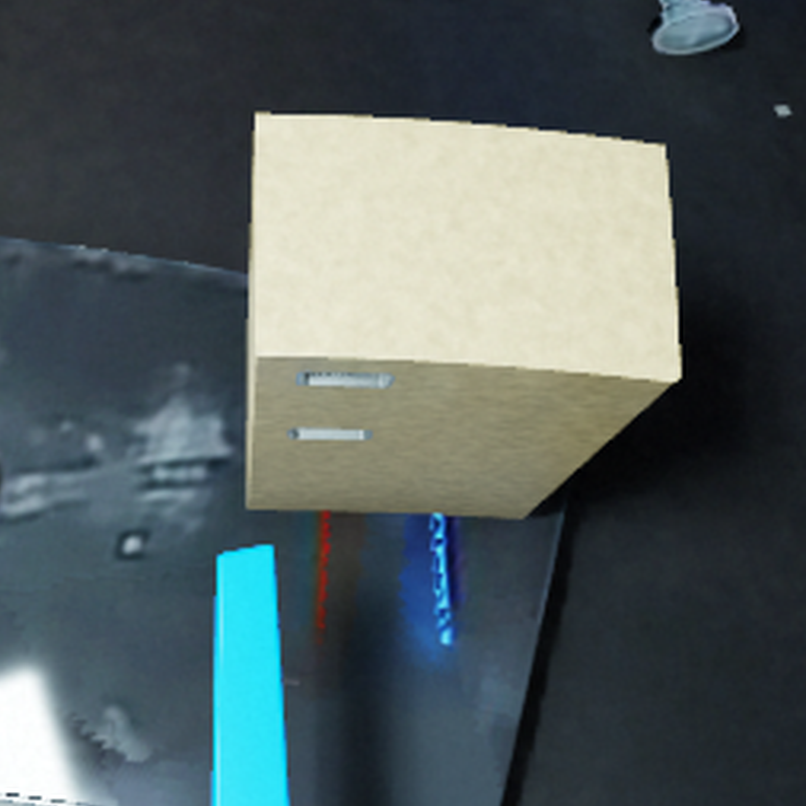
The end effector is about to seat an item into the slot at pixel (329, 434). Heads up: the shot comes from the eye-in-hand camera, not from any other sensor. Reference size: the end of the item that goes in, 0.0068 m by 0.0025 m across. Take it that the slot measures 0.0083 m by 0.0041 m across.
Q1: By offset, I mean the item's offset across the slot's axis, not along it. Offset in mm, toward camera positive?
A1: 2.0 mm

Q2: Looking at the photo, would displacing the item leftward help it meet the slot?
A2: No
